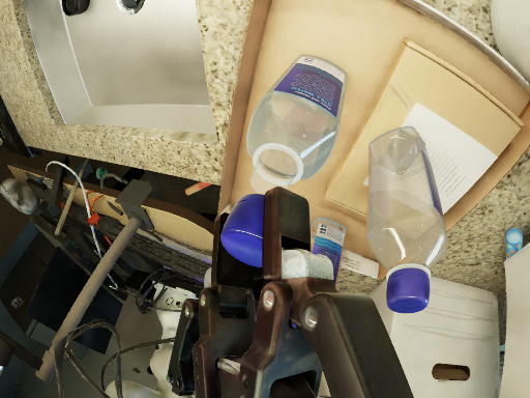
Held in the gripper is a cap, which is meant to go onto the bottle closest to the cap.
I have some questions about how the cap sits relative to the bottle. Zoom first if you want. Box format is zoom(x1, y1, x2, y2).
zoom(230, 140, 370, 280)
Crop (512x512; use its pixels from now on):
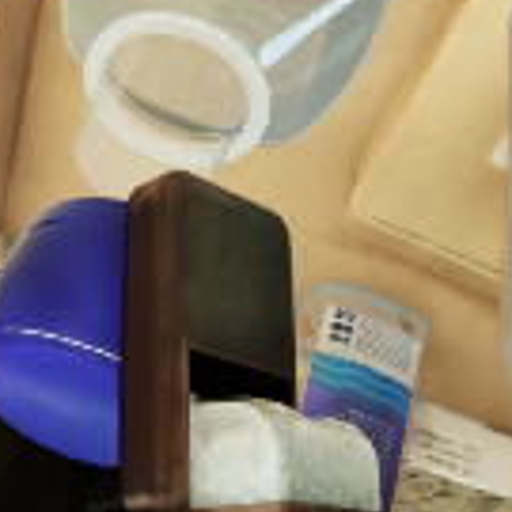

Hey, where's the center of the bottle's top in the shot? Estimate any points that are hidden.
[142, 165]

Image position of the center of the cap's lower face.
[130, 274]

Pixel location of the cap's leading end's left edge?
[27, 228]

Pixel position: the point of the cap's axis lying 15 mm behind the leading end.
[91, 363]

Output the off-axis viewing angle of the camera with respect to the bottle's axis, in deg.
47

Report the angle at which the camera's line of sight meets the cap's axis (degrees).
54

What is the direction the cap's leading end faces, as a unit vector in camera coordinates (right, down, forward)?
[0.32, -0.70, 0.64]

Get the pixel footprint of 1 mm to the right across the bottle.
6.4

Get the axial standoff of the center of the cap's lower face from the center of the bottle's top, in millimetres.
26.0

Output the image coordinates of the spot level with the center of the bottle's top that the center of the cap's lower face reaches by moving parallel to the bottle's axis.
[184, 148]

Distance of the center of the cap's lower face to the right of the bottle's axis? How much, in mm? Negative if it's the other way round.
4.9

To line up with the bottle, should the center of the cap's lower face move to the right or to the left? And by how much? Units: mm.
4.9 mm left

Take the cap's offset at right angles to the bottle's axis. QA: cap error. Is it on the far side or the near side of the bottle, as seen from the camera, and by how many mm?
Near side, 7.0 mm

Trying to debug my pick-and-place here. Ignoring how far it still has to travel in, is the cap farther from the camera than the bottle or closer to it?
Closer

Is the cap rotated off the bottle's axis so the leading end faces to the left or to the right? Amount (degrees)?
0°

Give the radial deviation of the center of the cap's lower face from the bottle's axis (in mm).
8.5
